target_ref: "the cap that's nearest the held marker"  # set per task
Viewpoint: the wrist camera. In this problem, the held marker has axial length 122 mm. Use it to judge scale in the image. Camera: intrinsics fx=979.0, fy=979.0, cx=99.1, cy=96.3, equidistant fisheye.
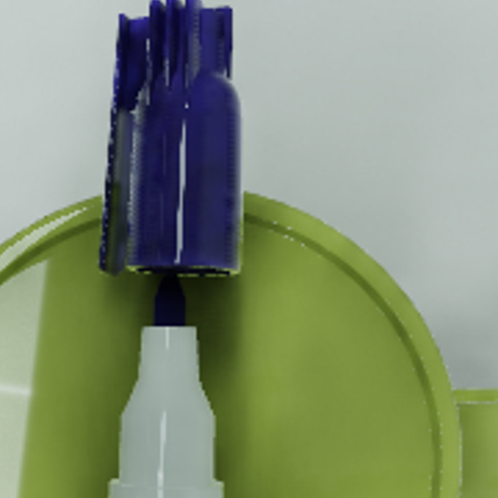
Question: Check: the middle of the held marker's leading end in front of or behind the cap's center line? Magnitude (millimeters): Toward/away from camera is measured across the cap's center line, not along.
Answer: Hard to tell from this view: probably between 10.0 mm in front and 8.0 mm behind. I'd look again from closer, or from another side.
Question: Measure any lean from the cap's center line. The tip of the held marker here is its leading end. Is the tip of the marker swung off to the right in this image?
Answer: No.
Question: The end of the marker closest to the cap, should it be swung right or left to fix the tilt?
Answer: It should be swung right.
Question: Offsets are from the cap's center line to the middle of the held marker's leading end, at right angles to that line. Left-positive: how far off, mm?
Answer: 1.8 mm
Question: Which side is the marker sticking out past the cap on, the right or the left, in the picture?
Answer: left
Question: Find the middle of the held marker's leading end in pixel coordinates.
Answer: (170, 272)
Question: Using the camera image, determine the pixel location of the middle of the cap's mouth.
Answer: (183, 270)
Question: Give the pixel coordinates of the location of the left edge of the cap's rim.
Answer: (134, 268)
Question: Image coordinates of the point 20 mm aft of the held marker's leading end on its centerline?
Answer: (167, 420)
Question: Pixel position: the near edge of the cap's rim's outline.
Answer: (184, 266)
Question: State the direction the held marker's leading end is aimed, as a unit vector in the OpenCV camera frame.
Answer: [0.03, -0.96, 0.28]
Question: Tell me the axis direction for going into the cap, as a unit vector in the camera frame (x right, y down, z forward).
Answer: [0.05, -0.96, 0.26]
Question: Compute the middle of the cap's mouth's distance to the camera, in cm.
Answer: 13.4 cm
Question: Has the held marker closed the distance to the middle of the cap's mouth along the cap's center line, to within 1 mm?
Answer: yes
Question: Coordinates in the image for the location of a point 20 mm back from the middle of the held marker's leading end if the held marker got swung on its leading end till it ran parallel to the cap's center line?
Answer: (163, 419)
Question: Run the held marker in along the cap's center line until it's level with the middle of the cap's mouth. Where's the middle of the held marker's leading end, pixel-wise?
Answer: (170, 270)
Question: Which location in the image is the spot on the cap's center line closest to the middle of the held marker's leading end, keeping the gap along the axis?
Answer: (183, 273)
